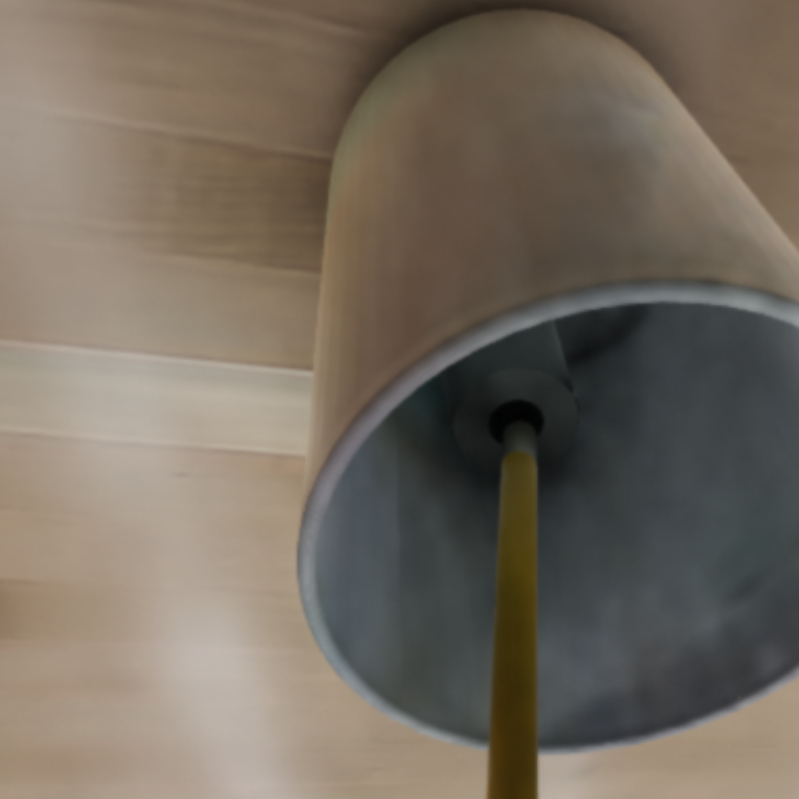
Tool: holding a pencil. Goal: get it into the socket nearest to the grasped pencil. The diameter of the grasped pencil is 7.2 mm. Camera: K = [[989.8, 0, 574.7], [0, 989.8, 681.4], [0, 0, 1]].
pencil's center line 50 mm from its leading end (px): (517, 566)
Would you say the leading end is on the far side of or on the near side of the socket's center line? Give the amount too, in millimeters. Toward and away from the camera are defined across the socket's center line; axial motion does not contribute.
0 mm
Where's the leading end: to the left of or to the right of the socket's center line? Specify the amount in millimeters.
0 mm
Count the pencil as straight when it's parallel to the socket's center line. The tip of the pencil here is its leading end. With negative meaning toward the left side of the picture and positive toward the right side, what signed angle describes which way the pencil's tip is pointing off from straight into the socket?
+7°
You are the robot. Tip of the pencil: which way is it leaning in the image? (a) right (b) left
a
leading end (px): (520, 432)
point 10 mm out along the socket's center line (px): (522, 452)
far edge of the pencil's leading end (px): (522, 444)
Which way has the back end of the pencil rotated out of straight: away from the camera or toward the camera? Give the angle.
Toward the camera, 11°
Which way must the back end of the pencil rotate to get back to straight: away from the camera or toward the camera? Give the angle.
Away from the camera, 11°
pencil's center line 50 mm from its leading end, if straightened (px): (558, 599)
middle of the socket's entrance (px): (516, 423)
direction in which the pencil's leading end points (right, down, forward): [-0.03, -0.67, 0.74]
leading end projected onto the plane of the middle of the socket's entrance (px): (517, 421)
